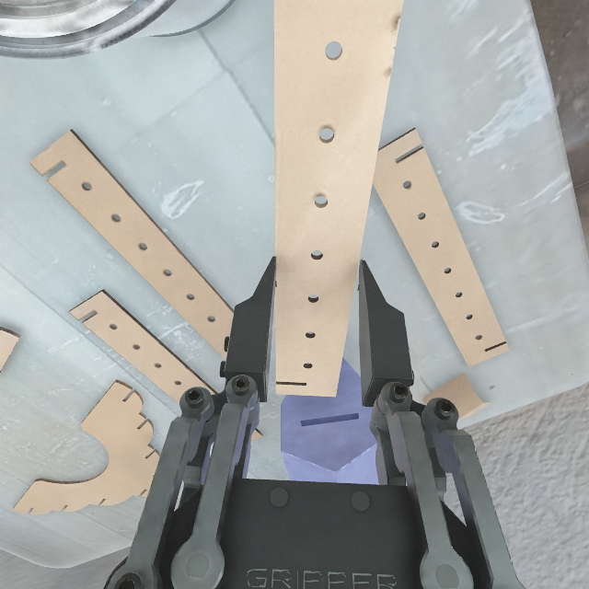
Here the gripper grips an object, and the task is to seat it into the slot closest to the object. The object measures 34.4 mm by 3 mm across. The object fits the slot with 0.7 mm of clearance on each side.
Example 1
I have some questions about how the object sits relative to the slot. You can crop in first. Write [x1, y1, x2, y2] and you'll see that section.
[190, 140, 500, 450]
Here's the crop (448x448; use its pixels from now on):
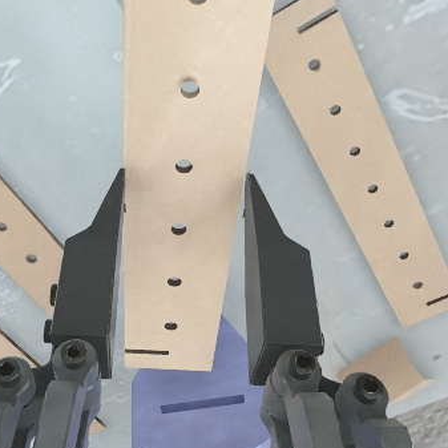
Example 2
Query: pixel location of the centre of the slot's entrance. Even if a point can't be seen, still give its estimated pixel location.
[202, 404]
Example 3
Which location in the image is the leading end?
[168, 366]
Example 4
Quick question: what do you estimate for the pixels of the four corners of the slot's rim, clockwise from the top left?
[160, 405], [243, 394], [245, 402], [160, 414]
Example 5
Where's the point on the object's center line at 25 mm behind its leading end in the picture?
[171, 327]
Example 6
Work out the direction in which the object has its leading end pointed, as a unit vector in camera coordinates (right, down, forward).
[-0.03, 0.73, 0.68]
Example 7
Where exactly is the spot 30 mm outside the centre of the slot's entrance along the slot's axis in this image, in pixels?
[192, 356]
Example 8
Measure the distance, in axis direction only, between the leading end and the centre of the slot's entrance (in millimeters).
25.0
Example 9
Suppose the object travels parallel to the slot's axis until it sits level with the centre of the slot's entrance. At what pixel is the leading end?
[177, 405]
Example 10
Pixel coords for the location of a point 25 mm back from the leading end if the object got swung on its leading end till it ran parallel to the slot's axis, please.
[157, 321]
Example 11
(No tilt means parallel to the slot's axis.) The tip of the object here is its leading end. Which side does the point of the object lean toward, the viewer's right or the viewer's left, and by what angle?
The viewer's left, 11°
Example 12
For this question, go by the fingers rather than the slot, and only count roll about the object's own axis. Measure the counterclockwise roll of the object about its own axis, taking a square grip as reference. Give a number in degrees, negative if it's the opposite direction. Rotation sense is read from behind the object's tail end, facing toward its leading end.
0
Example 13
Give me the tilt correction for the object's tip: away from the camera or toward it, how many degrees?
Toward the camera, 9°
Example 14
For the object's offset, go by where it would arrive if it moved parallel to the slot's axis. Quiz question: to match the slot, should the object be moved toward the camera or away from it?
Toward it
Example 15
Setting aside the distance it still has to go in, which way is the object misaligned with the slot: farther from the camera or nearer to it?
Farther
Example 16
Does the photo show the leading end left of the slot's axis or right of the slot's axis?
Left
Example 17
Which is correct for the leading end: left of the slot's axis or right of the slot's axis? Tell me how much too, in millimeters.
10.2 mm left
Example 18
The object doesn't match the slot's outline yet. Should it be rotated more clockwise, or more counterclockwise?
It should be rotated more counterclockwise.
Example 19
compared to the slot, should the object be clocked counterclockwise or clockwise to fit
counterclockwise
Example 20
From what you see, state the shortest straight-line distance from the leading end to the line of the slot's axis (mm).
10.5
